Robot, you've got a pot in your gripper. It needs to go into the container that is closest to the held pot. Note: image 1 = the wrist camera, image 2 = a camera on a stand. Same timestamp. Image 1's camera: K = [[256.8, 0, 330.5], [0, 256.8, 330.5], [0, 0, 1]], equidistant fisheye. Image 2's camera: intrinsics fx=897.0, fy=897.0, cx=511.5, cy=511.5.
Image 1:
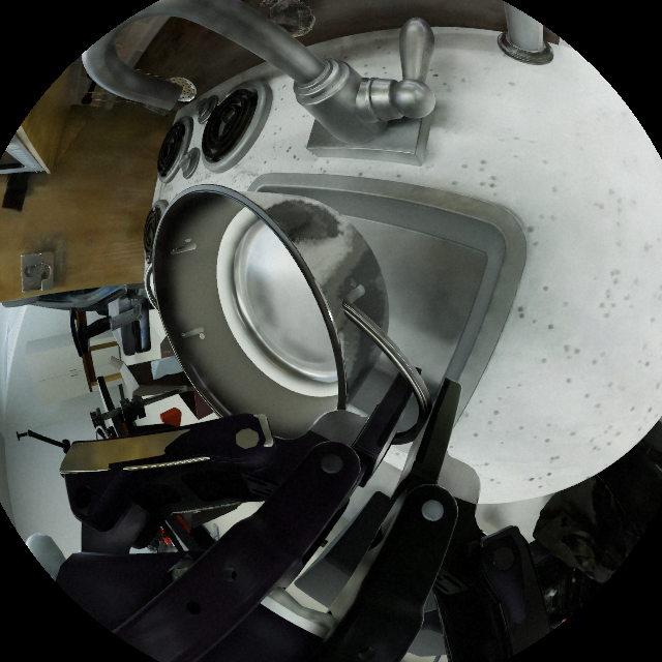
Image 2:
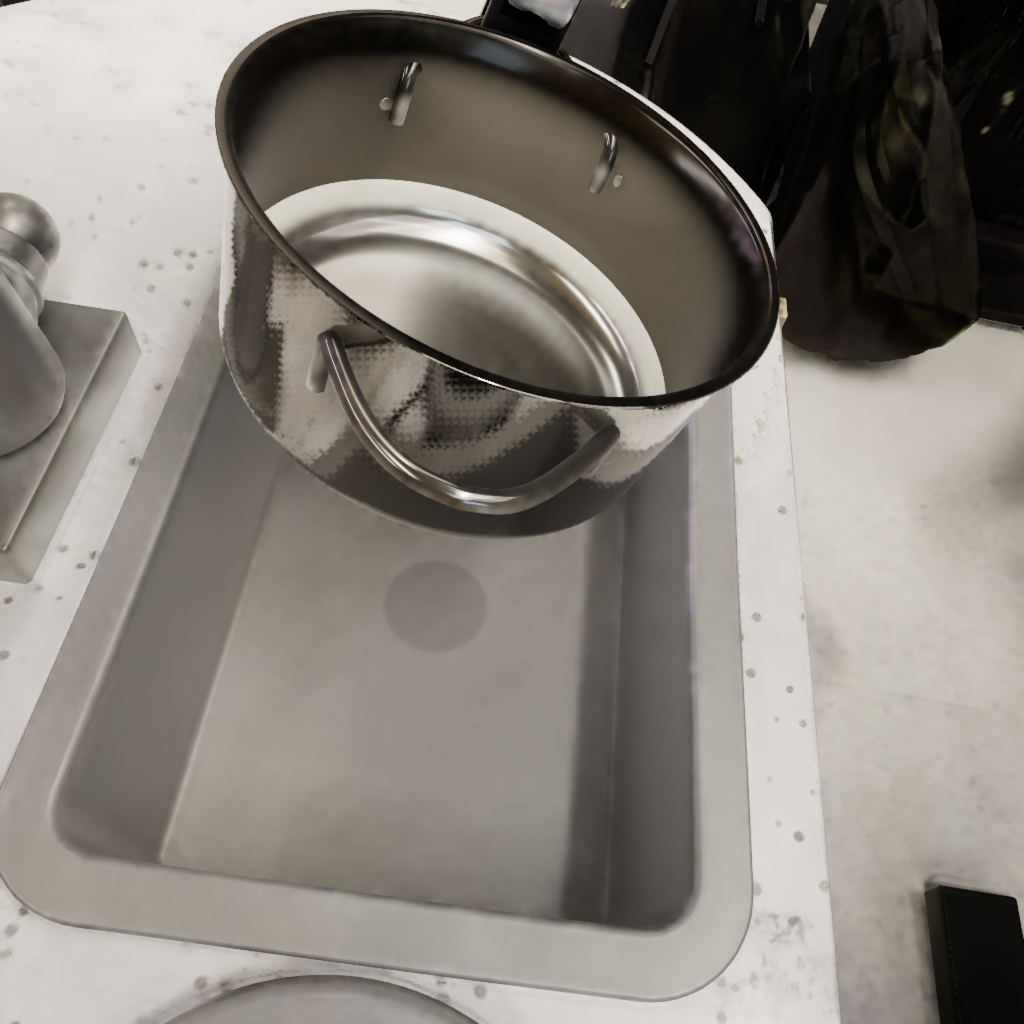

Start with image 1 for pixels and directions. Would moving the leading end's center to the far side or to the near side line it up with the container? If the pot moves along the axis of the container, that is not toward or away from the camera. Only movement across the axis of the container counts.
far side
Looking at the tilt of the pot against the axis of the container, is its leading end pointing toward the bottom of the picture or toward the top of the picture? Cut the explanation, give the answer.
up
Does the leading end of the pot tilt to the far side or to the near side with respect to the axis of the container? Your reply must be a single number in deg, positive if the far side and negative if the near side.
-1
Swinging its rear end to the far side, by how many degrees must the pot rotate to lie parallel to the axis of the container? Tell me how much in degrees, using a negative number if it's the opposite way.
-1
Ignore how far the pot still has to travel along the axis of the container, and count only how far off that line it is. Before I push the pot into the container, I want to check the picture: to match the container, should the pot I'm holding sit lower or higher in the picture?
higher
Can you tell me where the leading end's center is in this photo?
(298, 297)
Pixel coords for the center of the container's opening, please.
(326, 292)
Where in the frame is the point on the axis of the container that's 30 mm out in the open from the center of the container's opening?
(301, 294)
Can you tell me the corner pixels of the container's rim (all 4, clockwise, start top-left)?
(256, 185), (512, 232), (422, 445), (230, 330)
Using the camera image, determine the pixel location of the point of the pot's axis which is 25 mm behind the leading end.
(268, 312)
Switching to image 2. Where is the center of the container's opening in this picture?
(440, 506)
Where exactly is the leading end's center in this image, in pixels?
(443, 370)
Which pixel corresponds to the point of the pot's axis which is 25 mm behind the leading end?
(472, 302)
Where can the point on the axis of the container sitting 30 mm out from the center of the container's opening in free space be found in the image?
(445, 447)
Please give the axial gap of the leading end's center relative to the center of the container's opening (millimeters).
48.2 mm
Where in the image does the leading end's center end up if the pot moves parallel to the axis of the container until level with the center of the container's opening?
(436, 474)
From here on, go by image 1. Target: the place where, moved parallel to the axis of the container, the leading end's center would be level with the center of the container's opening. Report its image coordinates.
(340, 293)
